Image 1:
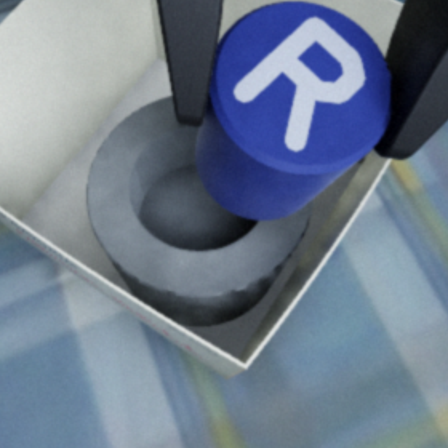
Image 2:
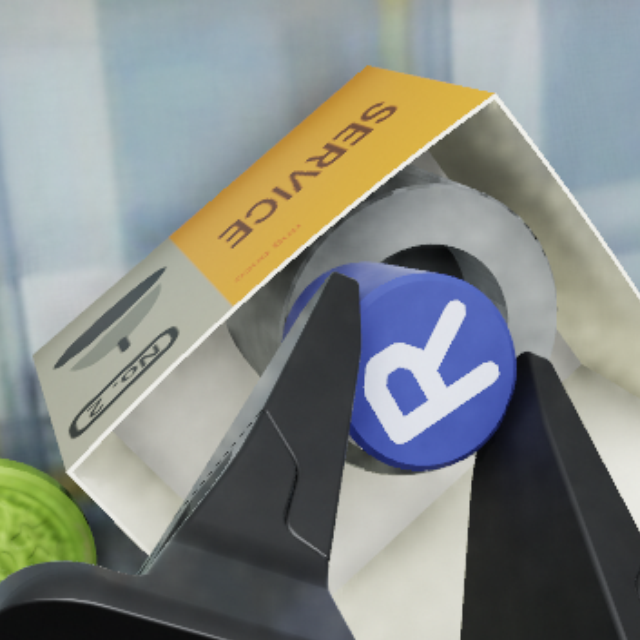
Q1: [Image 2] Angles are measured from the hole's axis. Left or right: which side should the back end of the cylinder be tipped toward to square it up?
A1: Right
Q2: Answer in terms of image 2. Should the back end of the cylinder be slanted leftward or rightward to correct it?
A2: It should be slanted rightward.
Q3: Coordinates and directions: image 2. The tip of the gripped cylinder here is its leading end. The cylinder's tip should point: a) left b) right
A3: a
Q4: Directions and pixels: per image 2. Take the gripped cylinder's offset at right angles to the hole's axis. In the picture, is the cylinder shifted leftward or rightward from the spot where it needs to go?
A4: It's shifted leftward.
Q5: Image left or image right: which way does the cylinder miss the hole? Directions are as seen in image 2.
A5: Image left
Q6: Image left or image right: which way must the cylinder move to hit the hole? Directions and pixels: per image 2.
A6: Image right
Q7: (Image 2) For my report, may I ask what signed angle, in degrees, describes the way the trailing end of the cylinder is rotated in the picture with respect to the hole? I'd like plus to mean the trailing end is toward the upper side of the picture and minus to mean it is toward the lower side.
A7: +10°
